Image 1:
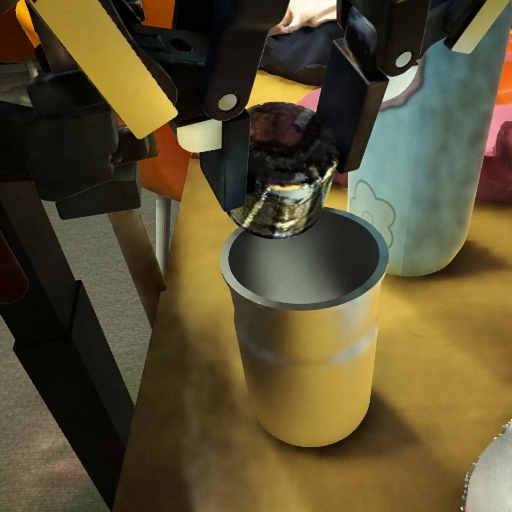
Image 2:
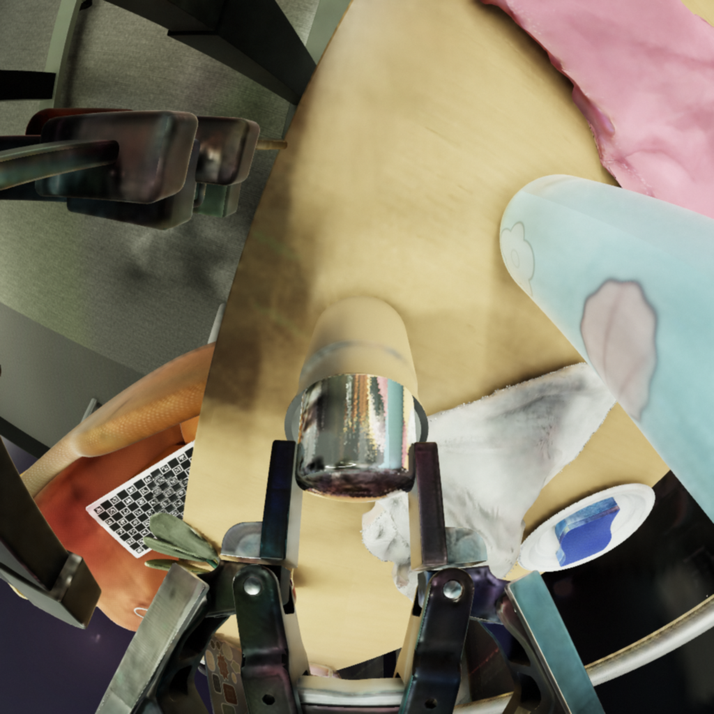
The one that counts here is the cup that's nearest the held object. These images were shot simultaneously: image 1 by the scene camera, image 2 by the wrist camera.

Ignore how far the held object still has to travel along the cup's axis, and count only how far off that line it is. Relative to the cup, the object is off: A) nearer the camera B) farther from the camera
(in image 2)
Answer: A

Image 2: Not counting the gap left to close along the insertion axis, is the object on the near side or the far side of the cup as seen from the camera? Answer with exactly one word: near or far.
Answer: near

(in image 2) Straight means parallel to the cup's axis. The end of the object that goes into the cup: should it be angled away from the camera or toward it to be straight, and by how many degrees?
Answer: Away from the camera, 22°

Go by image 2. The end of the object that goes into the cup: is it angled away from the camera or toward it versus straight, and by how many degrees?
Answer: Toward the camera, 22°

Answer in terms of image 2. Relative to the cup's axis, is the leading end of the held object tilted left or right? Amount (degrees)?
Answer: 1° left

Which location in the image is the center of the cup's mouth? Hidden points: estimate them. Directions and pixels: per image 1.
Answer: (302, 252)

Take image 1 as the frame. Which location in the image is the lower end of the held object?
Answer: (272, 197)

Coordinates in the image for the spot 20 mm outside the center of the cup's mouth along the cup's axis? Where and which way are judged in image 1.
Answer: (300, 203)

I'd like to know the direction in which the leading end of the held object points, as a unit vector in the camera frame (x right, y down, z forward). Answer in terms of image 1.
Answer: [-0.07, 0.52, 0.85]

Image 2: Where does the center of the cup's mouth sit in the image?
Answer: (356, 433)

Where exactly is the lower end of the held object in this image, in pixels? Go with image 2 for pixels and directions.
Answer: (357, 402)

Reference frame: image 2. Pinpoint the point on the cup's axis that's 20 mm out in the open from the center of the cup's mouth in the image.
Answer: (354, 471)

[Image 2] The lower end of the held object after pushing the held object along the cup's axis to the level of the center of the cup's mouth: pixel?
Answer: (358, 385)

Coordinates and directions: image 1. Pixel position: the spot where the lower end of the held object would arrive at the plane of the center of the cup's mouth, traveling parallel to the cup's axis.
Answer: (274, 218)

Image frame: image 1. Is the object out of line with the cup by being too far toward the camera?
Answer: No

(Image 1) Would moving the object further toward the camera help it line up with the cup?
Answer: Yes

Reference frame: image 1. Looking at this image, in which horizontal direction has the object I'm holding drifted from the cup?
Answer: To the left.

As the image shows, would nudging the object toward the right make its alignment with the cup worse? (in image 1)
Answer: No
